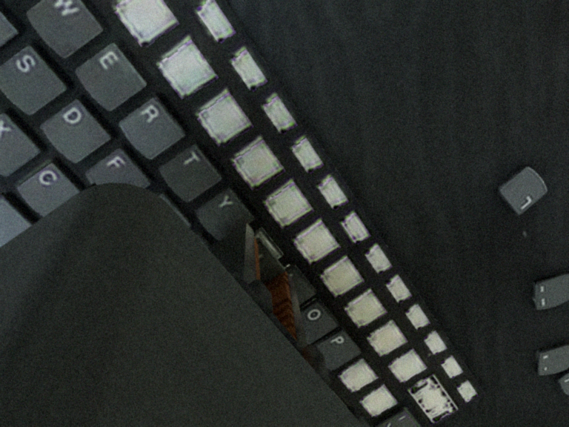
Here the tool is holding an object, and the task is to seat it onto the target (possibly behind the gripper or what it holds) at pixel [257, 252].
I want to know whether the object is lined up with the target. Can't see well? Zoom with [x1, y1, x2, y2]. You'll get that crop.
[210, 200, 320, 310]
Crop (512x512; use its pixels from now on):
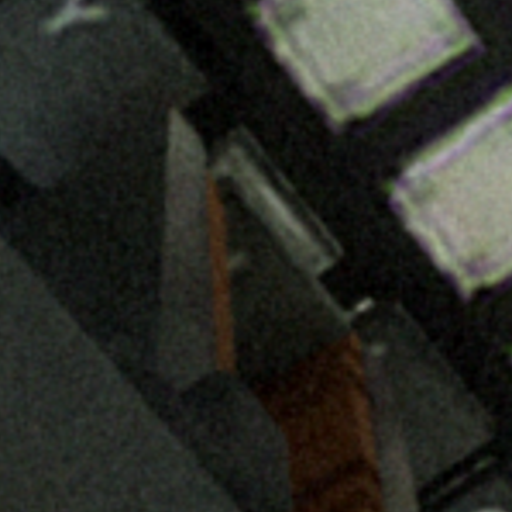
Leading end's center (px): (203, 305)
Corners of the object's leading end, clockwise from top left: (50, 285), (230, 172), (354, 325), (178, 432)
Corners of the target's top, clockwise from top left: (97, 230), (244, 130), (344, 256), (201, 352)
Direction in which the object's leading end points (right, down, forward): [-0.07, -0.46, 0.89]
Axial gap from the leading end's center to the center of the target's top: 13.7 mm
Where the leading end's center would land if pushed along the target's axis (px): (178, 209)

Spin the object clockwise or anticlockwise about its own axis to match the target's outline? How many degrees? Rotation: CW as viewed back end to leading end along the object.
Clockwise, 1 degree

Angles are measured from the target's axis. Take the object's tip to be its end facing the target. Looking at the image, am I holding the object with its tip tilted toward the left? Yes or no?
No

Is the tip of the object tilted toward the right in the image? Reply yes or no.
yes

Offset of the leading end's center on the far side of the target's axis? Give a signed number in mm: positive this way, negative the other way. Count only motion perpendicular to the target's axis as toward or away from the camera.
-3.9

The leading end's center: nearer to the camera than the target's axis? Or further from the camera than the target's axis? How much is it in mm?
Nearer, 3.9 mm
